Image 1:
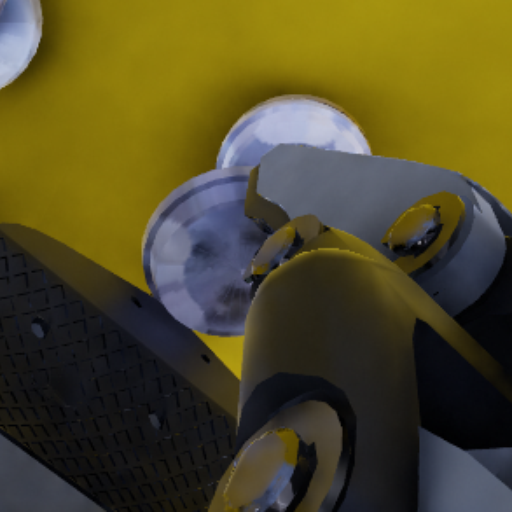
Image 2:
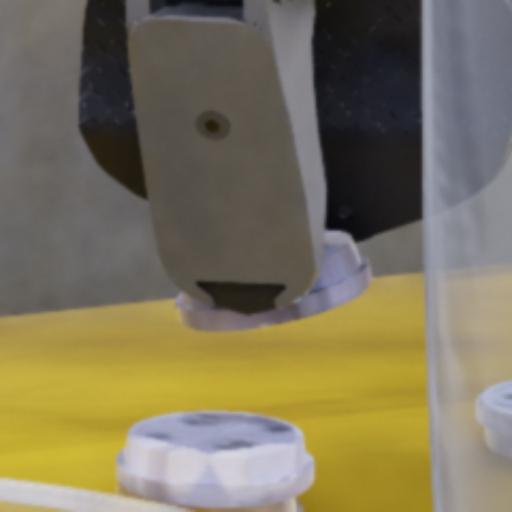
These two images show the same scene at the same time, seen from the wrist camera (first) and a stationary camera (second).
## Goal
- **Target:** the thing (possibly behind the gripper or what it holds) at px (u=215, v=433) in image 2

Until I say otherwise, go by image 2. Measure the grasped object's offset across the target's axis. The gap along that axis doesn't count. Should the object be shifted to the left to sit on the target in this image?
Yes

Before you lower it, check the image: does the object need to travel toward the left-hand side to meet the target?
Yes

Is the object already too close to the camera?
No

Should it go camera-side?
Yes.

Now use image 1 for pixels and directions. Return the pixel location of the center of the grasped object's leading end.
(232,242)

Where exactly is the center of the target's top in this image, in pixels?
(295,189)

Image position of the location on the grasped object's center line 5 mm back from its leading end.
(238,263)

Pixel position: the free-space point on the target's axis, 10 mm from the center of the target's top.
(297,217)

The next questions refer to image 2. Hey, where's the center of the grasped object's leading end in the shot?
(276,303)

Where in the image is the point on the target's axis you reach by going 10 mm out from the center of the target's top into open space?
(217,358)

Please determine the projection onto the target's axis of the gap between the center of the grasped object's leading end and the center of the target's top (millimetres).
16.2 mm

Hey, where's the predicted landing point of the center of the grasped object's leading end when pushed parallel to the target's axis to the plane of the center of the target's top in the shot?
(273,423)

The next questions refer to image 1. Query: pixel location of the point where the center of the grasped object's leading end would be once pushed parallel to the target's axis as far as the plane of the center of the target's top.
(235,194)
